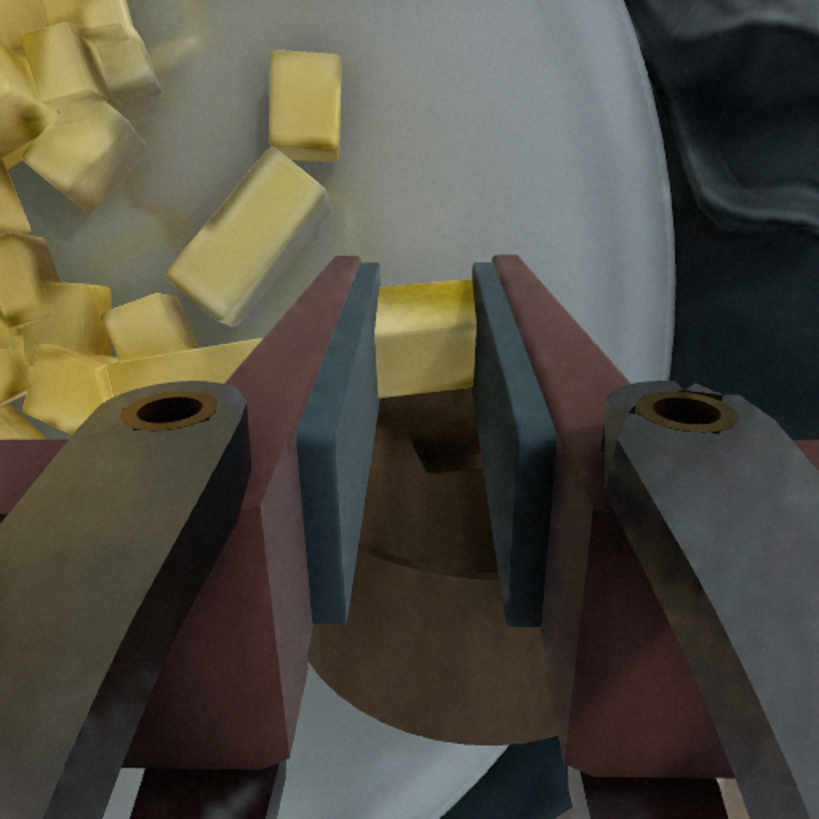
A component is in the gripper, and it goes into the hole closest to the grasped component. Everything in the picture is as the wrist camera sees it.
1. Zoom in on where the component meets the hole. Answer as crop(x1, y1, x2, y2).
crop(170, 240, 640, 710)
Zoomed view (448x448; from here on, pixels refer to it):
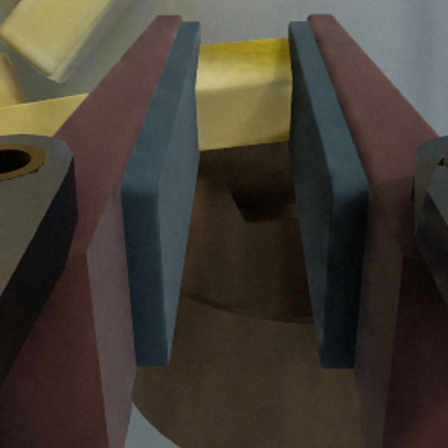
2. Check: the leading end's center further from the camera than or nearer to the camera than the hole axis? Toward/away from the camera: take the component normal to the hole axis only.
Further
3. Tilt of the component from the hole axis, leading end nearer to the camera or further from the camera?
Further
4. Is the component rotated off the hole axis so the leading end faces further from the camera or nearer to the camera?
Further
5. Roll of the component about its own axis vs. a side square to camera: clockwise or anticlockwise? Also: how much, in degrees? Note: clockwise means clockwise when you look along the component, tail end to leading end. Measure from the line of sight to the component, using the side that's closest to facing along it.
Anticlockwise, 15°
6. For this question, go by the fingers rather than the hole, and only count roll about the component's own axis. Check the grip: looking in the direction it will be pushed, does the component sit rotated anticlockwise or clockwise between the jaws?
It sits rotated anticlockwise between the jaws.
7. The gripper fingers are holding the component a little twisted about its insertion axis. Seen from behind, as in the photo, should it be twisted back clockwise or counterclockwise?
Clockwise
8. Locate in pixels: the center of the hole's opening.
[295, 191]
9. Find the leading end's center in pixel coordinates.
[238, 123]
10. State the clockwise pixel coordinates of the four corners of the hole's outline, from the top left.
[222, 177], [338, 164], [373, 207], [245, 223]
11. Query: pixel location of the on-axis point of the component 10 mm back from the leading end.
[240, 71]
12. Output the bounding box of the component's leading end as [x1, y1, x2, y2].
[173, 94, 307, 154]
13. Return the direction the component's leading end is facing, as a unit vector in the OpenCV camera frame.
[-0.03, 0.77, 0.64]
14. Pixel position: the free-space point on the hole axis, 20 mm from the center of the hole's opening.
[304, 77]
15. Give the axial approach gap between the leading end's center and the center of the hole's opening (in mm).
9.8 mm
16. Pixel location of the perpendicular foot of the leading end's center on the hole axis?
[299, 138]
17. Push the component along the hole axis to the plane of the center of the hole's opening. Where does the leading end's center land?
[236, 174]
